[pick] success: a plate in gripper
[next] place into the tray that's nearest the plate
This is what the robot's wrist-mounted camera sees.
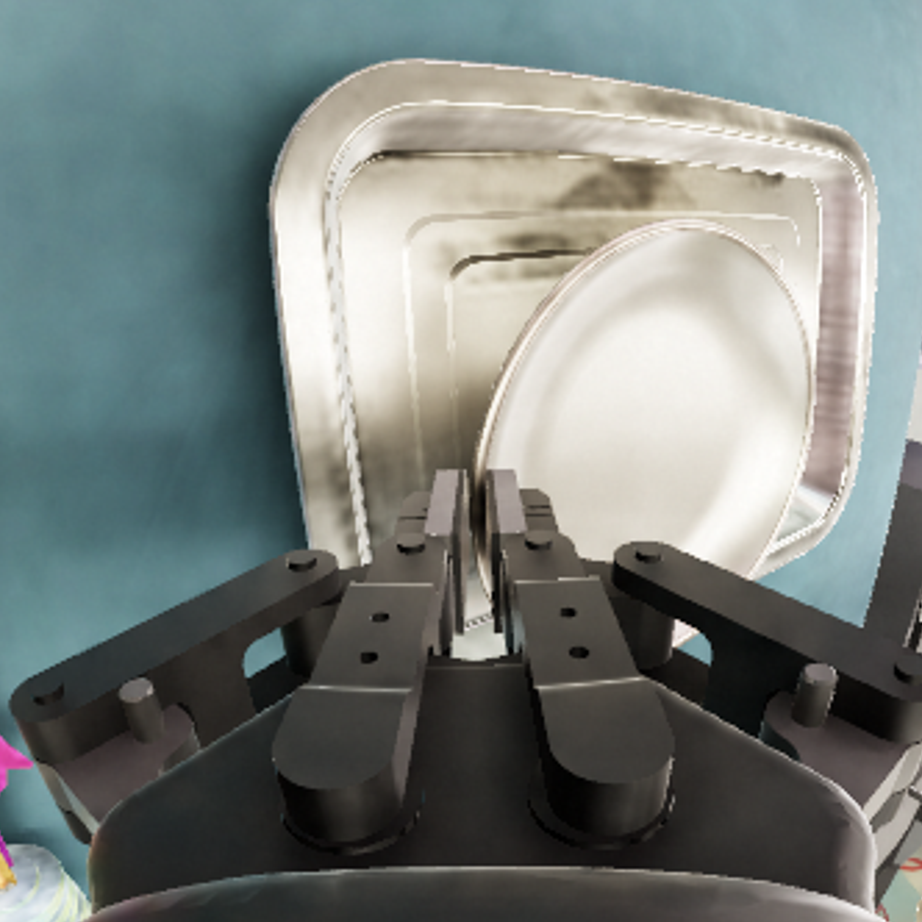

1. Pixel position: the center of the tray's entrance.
(690, 382)
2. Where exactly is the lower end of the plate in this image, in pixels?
(648, 448)
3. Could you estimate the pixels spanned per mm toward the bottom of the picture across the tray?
3.1
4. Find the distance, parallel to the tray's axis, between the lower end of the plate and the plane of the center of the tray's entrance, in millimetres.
4.2 mm
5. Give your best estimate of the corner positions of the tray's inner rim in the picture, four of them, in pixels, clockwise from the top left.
(320, 106), (867, 161), (840, 513), (387, 720)
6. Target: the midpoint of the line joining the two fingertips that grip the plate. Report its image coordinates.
(477, 520)
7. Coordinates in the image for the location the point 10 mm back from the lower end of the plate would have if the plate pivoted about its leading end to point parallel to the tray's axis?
(671, 457)
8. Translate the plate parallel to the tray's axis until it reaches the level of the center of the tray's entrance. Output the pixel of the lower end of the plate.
(638, 445)
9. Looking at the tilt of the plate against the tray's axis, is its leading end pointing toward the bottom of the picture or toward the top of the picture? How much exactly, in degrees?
Up, 1°
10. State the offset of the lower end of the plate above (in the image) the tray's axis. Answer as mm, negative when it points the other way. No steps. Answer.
-23.4
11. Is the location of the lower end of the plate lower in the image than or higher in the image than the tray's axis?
Lower
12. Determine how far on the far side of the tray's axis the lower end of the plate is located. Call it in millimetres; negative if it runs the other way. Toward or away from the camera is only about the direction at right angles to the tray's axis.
-14.3
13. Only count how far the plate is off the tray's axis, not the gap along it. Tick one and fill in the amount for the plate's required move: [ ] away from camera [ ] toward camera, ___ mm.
Away from camera, 14.3 mm
